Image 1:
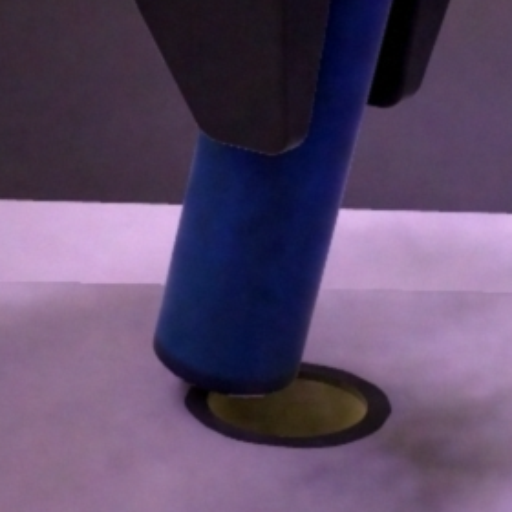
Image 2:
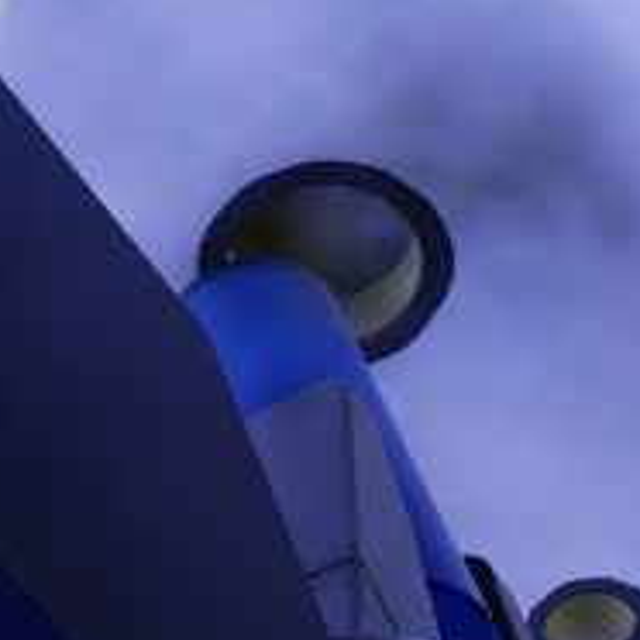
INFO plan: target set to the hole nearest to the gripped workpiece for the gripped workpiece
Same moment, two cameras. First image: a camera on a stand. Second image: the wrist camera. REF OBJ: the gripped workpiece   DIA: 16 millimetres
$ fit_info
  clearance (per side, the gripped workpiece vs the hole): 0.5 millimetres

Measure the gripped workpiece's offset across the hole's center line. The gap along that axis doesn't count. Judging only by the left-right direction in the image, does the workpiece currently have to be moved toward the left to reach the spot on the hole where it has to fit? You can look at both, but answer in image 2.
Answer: No
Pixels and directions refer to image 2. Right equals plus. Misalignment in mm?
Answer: -6.7 mm
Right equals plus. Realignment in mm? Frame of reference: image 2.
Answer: 6.7 mm
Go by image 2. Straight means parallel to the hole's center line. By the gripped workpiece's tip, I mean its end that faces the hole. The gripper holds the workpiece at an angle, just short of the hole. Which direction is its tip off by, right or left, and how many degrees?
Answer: Left, 10 degrees
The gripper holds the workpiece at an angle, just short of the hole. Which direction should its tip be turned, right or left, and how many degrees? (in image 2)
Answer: Right, 10 degrees
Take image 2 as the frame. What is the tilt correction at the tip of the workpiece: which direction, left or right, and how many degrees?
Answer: Right, 10°
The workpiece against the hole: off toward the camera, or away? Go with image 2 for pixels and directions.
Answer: away
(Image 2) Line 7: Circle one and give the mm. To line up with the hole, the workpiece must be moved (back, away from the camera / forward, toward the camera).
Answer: Forward, toward the camera, 4.5 mm
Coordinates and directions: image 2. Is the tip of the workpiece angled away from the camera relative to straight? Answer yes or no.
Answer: yes
